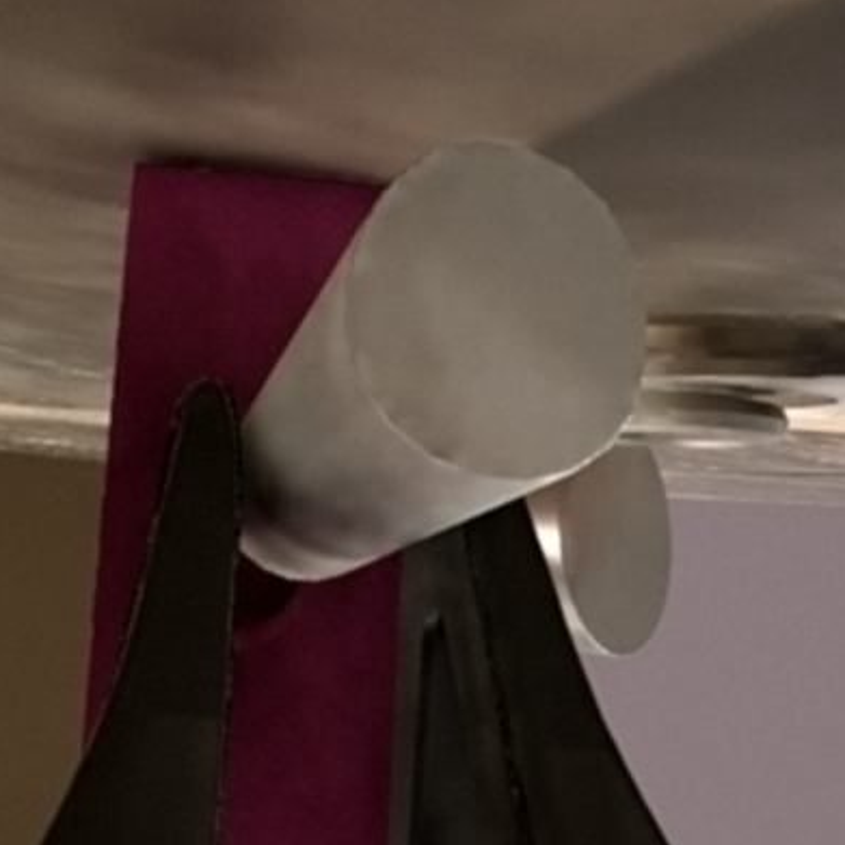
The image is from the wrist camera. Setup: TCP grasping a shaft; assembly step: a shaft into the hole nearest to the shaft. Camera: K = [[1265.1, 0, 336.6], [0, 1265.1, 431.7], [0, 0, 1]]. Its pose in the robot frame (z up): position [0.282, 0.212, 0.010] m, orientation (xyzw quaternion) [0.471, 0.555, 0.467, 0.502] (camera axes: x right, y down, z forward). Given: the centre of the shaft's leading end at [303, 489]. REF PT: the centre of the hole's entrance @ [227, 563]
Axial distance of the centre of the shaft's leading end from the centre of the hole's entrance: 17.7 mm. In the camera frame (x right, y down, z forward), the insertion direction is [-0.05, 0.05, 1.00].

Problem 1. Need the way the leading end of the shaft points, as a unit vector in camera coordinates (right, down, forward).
[-0.23, 0.20, 0.95]
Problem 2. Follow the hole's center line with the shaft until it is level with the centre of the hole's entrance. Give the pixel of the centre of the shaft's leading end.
[299, 491]
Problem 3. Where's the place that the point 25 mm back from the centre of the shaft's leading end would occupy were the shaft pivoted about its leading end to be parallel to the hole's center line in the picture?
[310, 487]
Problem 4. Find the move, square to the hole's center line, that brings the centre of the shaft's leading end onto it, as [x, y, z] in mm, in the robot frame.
[0.0, -7.7, 9.8]
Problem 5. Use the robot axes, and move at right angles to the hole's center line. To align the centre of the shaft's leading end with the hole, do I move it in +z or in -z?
+z
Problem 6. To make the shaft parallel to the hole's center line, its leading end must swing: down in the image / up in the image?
up
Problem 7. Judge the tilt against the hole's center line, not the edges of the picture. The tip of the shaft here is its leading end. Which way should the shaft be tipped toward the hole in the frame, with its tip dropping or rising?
rising
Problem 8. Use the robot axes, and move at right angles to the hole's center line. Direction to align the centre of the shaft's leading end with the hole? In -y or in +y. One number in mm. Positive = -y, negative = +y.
+7.7
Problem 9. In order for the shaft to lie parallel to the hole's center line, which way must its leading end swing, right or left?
right
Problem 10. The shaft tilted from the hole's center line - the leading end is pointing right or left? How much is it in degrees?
10° left
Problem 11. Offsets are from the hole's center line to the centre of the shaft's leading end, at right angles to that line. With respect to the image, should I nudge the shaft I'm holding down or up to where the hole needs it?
down
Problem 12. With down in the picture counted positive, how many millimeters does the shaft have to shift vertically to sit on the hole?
8.8 mm
